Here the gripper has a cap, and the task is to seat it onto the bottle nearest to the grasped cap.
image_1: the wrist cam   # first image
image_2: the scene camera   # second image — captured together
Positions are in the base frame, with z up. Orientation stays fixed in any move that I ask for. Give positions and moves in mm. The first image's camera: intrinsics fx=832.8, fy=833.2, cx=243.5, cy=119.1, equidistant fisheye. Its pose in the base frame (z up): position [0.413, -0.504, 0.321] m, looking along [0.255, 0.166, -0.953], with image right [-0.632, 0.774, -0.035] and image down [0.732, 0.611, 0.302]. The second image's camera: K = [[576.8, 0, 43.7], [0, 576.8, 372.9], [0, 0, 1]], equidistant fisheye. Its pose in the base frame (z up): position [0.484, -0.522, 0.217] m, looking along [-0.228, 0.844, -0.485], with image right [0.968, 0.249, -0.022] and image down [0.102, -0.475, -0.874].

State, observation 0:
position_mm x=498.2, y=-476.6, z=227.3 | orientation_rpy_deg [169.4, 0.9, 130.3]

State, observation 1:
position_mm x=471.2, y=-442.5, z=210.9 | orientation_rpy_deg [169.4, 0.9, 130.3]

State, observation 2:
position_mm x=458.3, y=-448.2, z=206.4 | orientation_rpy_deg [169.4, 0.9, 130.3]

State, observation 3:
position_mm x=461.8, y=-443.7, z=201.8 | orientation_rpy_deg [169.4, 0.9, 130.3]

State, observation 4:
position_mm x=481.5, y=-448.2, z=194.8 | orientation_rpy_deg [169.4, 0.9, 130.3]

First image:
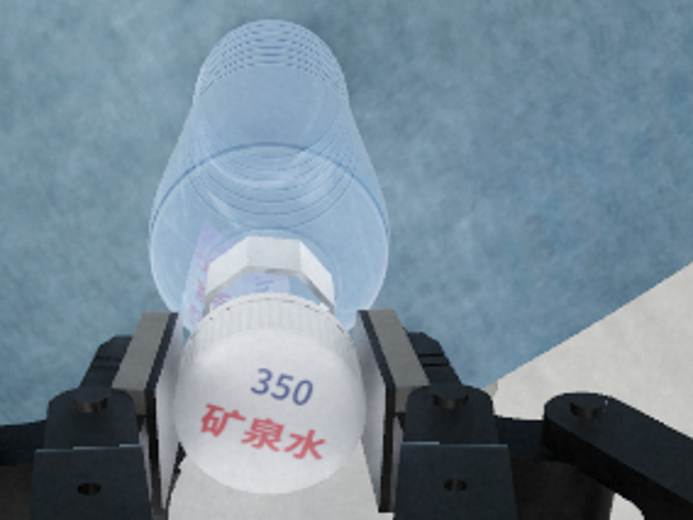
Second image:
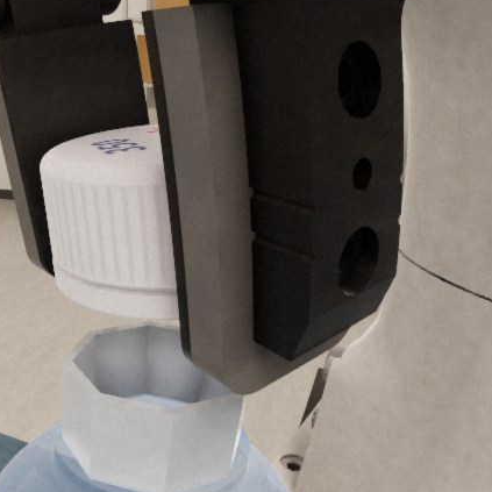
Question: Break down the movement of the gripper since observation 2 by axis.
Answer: x=23.2, y=0.0, z=-11.6
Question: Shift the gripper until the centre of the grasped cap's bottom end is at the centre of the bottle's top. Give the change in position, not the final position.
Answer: x=-1.5, y=-1.8, z=-13.8
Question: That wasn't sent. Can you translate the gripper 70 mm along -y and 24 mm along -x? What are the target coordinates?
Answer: x=457.5, y=-518.2, z=194.8
